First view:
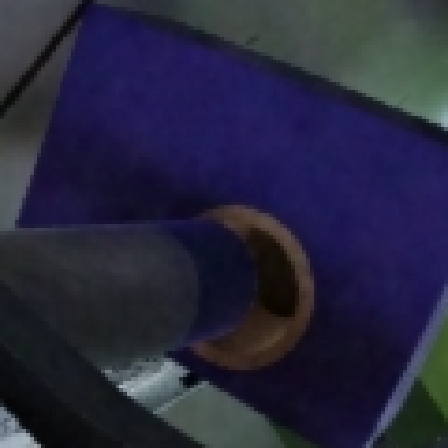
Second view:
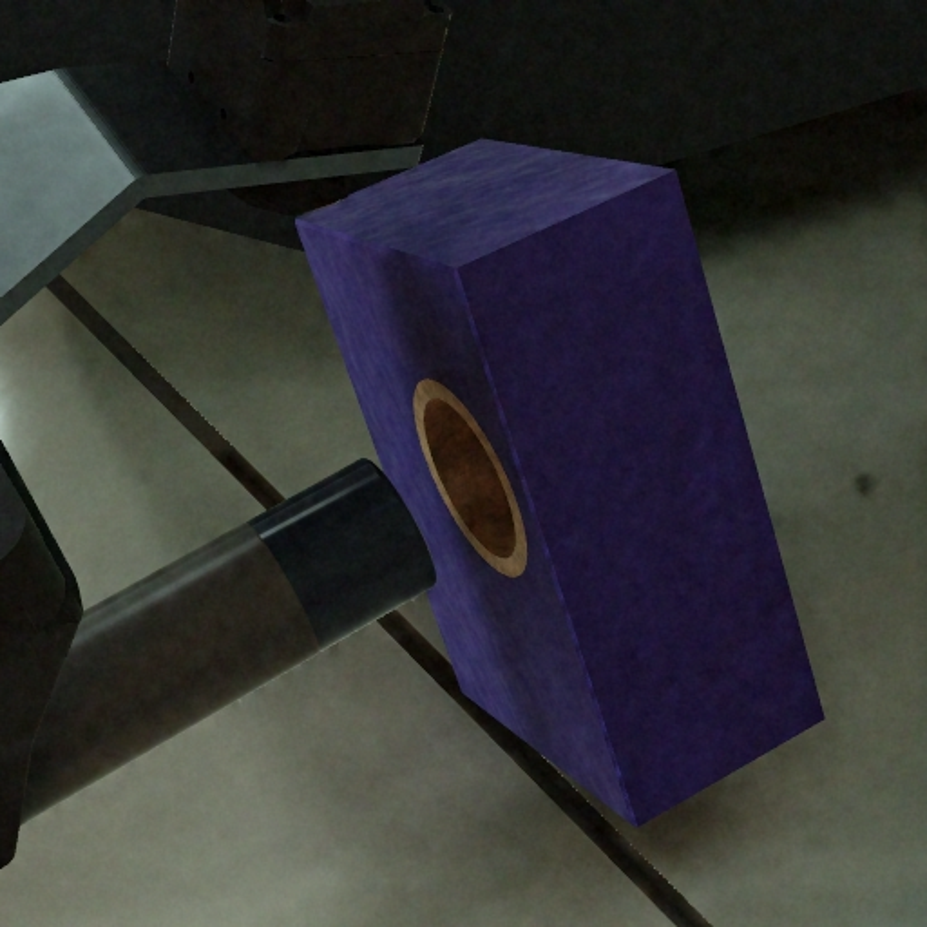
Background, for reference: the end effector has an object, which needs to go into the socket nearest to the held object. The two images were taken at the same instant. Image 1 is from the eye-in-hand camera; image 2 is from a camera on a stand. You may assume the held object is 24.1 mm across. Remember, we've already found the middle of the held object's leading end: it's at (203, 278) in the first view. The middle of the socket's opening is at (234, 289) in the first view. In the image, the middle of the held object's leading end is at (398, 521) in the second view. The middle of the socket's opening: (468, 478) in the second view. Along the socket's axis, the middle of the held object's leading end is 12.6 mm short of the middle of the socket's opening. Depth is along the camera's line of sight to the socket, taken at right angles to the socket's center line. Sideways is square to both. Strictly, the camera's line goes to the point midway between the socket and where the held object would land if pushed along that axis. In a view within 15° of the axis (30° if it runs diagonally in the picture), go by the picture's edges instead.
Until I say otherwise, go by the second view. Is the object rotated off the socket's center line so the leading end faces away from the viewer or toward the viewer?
toward
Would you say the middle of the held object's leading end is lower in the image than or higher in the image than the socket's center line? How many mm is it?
1.2 mm lower
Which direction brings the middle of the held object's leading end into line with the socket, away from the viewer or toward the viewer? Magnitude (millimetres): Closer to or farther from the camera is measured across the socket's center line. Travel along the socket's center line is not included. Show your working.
The second view: leading end at (398, 521), socket at (468, 478)
The first view: leading end at (203, 278), socket at (234, 289)
Let g be the gap along the axis, d the offset away from the second view's camera, and s the offset downward in the second view
s ≈ 1.2 mm
In the second view it looks 13.2 mm out along the axis: 0.95 g + 0.31 d = 13.2
In the first view it looks -4.3 mm across the axis (down is positive): -0.91 d - 0.42 s = -4.3
Solving: g = 12.5 mm, d = 4.2 mm
Answer: 4.2 mm toward
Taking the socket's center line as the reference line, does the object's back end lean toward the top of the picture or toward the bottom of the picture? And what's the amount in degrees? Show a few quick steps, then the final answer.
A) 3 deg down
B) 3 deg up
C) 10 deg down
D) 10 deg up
Leading end at (398, 521)
50 mm back along its center line: (125, 676)
If it were straight, that would be at (118, 659)
The difference has a component of 17.7 px toward the bottom of the picture
At about 6.44 px/mm, that's 17.7 / 6.44 = 2.7 mm
Its back end leans asin(2.7 / 50) = 3° that way, so its leading end points toward the top of the picture
Answer: A
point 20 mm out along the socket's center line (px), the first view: (191, 307)
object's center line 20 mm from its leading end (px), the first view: (147, 289)
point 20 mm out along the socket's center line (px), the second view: (361, 531)
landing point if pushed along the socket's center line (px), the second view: (464, 489)
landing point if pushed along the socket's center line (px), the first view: (229, 269)
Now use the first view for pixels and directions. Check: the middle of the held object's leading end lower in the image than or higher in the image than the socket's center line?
higher
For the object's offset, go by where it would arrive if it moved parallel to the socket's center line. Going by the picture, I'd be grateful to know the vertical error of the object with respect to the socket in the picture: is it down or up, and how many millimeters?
Up, 4.4 mm
